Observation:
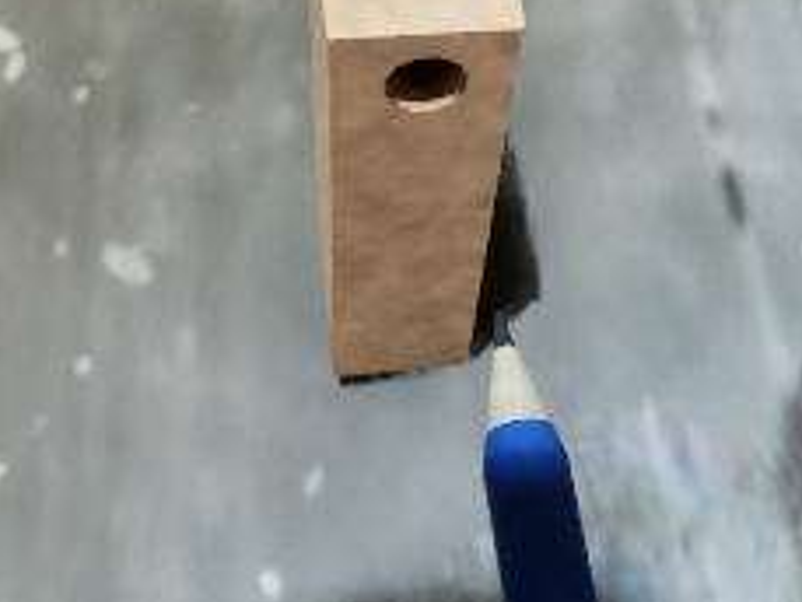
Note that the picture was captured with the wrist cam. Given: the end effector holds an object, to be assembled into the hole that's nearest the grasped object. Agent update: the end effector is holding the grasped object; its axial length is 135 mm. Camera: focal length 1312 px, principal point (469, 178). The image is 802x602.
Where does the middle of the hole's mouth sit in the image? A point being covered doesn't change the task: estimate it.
(426, 85)
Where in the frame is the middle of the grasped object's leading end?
(497, 312)
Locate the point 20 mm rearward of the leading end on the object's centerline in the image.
(535, 521)
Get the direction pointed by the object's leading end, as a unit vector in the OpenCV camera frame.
[-0.15, -0.82, 0.55]
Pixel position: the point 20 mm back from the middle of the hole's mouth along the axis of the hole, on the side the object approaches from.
(452, 255)
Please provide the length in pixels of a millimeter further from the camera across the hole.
6.2
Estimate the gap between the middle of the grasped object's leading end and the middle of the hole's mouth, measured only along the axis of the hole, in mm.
24.1 mm
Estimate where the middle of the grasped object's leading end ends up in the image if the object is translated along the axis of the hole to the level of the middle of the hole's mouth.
(462, 106)
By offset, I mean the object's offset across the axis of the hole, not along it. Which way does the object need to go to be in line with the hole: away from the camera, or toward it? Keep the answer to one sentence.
It needs to go toward the camera.
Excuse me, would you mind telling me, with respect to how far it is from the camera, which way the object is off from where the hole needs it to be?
Too far from the camera
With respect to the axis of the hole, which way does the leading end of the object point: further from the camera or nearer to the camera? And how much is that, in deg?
Nearer, 1 degree
